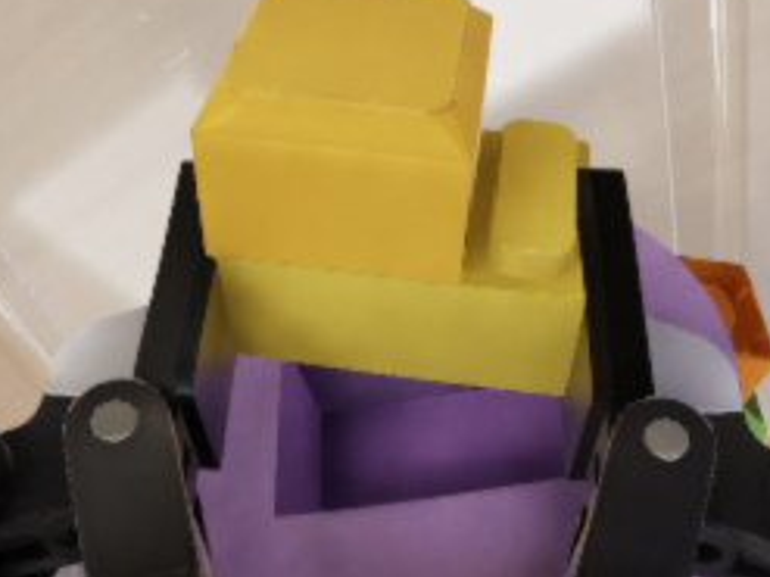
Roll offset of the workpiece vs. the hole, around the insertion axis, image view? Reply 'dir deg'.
cw 10
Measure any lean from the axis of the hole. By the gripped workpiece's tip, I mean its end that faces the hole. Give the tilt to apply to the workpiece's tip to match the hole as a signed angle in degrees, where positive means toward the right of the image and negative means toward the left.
+15°
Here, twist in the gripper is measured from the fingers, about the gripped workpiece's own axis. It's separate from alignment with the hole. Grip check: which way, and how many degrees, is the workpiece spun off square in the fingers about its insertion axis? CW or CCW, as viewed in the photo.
CW 6°
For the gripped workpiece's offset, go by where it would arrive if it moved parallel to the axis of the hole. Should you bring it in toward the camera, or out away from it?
In toward the camera
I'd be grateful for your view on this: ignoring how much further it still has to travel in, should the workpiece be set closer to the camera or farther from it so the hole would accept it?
closer
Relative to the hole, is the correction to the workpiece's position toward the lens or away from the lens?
Toward the lens
